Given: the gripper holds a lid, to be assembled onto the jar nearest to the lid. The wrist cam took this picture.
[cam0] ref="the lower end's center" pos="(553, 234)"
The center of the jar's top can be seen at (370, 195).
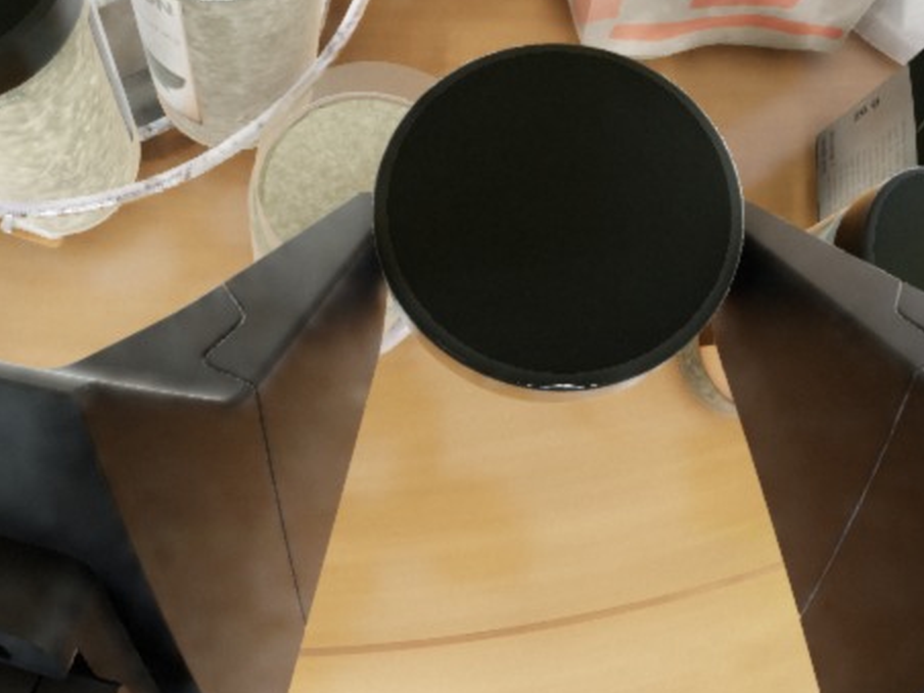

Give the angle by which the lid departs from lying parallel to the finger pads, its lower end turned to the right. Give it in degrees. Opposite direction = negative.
0
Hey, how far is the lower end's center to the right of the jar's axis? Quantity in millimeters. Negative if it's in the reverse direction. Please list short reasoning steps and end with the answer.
Lower end at (553, 234), jar at (370, 195)
Gap along the axis ≈ 38.4 mm
Pushed straight on, it lands at (482, 294)
Its miss has a component of 113.8 px to the right
Scale that way ≈ 5.66 px/mm
Offset = 113.8 / 5.66 = 20.1 mm
Final answer: 20.1
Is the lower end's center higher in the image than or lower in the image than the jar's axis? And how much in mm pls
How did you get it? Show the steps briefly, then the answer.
Lower end at (553, 234), jar at (370, 195)
Gap along the axis ≈ 38.4 mm
Pushed straight on, it lands at (482, 294)
Its miss has a component of 93.0 px toward the bottom of the picture
Scale that way ≈ 5.45 px/mm
Offset = 93.0 / 5.45 = 17.1 mm
Final answer: 17.1 mm lower
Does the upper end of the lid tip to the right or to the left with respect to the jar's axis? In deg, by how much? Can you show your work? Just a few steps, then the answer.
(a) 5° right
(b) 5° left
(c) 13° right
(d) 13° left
Lower end at (553, 234)
10 mm back along its center line: (560, 207)
If it were straight, that would be at (579, 210)
The difference has a component of 17.7 px to the left
At about 7.9 px/mm, that's 17.7 / 7.9 = 2.2 mm
Its upper end leans asin(2.2 / 10) = 13° that way, so its lower end points to the right
Final answer: d
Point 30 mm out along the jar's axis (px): (393, 128)
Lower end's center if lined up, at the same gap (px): (402, 103)
